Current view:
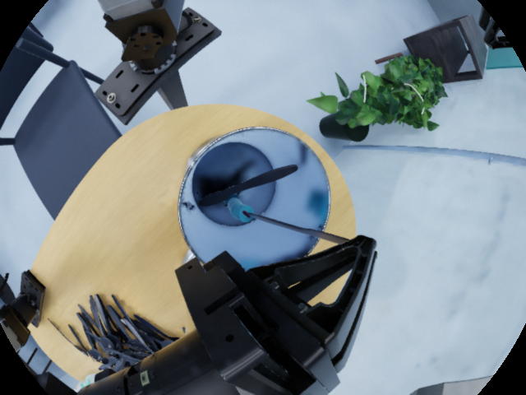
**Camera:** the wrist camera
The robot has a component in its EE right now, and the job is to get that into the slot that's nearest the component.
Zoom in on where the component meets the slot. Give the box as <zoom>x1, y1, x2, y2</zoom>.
<zoom>190, 170, 290, 270</zoom>
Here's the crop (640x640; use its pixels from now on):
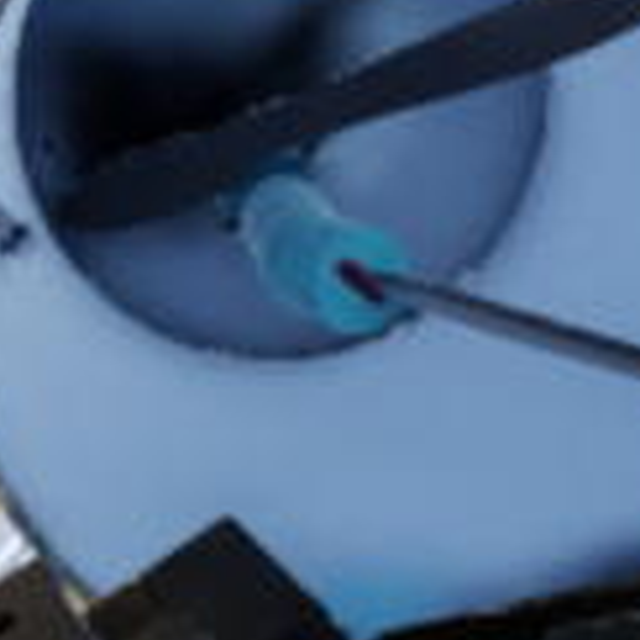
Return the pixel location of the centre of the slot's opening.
(362,281)
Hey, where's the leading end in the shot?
(377,281)
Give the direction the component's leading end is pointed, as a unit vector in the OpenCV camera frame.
[-0.56, -0.09, 0.82]
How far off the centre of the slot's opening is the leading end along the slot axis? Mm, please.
0.7 mm
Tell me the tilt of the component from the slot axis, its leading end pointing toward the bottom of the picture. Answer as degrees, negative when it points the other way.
1
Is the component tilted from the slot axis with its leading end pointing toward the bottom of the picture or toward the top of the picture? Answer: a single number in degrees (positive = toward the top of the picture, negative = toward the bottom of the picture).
-1
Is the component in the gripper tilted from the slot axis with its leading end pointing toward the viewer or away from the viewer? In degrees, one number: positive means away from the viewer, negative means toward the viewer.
-1
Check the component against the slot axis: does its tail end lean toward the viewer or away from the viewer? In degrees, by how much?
Away, 1°
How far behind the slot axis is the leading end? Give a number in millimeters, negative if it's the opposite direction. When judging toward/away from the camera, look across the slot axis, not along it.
2.6
